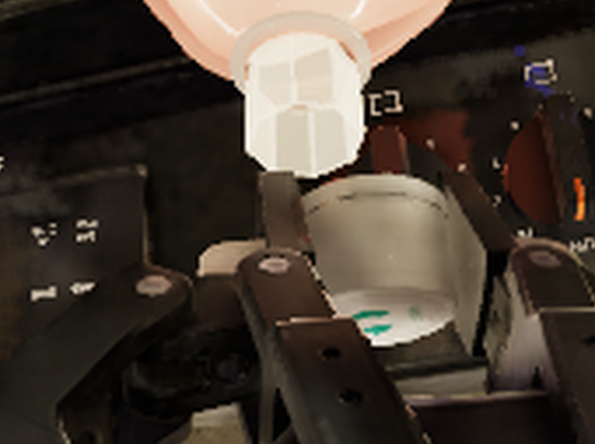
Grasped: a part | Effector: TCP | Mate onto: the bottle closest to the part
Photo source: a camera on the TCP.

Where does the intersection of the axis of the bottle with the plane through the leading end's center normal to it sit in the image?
x=307, y=218

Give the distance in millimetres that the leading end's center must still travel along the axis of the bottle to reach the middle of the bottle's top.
20.1 mm

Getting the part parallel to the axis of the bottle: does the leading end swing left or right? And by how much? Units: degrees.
1 degree right

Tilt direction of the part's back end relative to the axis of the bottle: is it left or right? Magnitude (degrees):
1 degree right

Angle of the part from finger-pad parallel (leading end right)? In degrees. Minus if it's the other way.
0

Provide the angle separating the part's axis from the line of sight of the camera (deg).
62

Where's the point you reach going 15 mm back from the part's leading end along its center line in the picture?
x=375, y=281

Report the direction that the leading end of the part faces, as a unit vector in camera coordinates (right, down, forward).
[0.00, -0.82, 0.58]

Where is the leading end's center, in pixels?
x=368, y=213

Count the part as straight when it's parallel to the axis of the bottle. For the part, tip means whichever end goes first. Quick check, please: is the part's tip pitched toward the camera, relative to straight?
Yes

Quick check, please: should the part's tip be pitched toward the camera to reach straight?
No

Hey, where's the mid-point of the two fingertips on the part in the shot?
x=361, y=215
